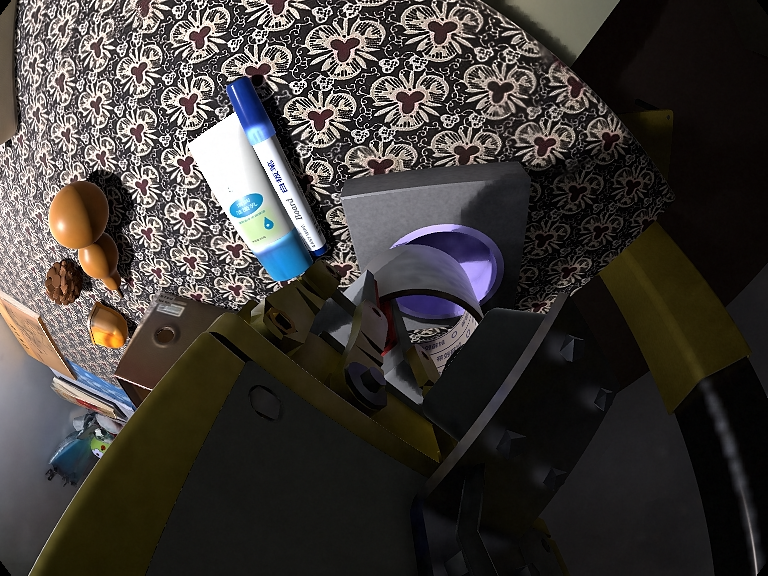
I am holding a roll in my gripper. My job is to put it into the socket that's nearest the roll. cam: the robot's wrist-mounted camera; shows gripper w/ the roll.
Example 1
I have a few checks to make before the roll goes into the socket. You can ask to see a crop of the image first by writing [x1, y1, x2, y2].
[270, 170, 570, 470]
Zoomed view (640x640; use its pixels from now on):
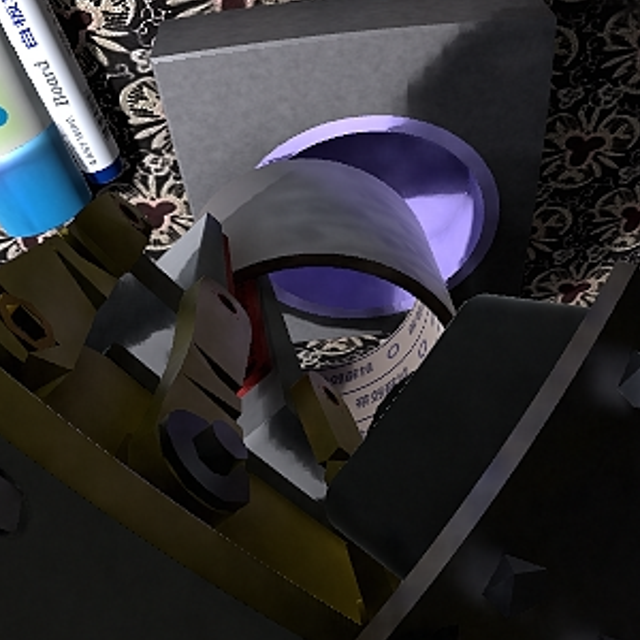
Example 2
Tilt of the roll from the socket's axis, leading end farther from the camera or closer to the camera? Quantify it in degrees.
Farther, 17 deg
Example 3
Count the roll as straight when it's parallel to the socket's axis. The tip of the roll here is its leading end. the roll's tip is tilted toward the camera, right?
no
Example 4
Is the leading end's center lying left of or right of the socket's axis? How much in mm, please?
Left, 21 mm
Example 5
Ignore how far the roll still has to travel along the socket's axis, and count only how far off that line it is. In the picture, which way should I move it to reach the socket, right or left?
right
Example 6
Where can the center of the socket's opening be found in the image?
(367, 230)
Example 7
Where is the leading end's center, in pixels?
(307, 276)
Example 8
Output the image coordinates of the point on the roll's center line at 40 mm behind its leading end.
(309, 349)
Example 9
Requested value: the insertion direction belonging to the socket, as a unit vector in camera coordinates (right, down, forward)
[0.02, -0.69, 0.72]
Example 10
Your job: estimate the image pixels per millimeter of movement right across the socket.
3.0
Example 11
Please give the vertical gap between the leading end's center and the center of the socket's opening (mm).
19 mm
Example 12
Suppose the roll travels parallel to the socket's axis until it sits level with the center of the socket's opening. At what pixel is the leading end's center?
(304, 236)
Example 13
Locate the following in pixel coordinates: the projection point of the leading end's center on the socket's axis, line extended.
(374, 269)
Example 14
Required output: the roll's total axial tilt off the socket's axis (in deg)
17 deg
